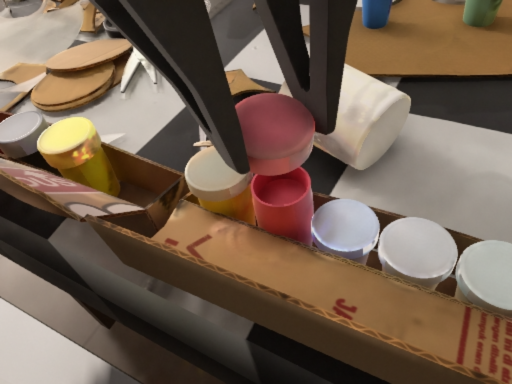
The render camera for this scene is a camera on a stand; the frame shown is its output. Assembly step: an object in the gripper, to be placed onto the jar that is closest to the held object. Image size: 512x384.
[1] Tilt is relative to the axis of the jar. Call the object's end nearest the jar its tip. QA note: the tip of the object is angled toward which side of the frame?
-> Left
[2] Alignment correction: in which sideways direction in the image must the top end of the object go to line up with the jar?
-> Left
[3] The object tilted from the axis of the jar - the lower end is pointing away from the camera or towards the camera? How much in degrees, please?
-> 10° away
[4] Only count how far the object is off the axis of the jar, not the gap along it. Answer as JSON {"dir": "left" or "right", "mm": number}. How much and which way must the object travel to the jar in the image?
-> {"dir": "right", "mm": 1.6}
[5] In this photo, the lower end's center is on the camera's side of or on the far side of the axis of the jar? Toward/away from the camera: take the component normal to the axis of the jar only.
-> camera's side
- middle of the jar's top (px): (280, 183)
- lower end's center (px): (269, 141)
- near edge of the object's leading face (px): (274, 176)
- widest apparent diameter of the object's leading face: 86 px
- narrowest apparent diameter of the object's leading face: 66 px
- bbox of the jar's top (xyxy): [250, 162, 310, 207]
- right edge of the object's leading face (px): (312, 137)
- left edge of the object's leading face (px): (226, 145)
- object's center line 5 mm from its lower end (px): (269, 131)
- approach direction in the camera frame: [0.14, 0.66, 0.74]
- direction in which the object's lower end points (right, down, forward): [0.03, 0.54, 0.84]
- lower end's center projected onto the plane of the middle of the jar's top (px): (277, 193)
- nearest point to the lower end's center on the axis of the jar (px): (272, 131)
